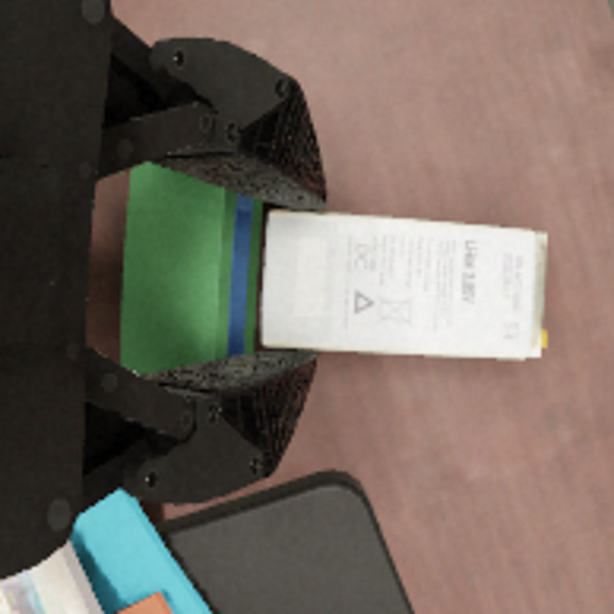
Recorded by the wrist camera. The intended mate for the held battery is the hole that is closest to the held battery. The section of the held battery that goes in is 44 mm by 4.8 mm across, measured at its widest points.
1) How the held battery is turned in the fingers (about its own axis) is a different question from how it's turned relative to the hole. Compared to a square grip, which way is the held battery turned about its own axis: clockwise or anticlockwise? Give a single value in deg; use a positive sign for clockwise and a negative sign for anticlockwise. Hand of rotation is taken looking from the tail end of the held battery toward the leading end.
+2
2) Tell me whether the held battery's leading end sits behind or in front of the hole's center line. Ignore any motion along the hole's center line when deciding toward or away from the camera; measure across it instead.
behind
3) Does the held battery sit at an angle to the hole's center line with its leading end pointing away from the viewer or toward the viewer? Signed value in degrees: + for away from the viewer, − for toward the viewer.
-19
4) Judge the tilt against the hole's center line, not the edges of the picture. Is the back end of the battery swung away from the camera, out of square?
Yes
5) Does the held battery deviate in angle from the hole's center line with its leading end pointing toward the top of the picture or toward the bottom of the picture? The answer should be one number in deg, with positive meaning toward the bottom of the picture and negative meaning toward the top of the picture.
+1
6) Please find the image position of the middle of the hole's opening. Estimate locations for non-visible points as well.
[238, 285]
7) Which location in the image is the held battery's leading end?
[263, 277]
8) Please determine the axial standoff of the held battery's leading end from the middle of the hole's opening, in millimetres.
5 mm
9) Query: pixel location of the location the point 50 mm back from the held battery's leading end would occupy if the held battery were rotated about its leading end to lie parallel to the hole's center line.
[414, 288]
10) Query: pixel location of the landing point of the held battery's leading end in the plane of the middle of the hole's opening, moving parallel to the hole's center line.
[249, 276]
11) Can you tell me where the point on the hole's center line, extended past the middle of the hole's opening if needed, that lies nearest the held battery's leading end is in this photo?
[253, 286]
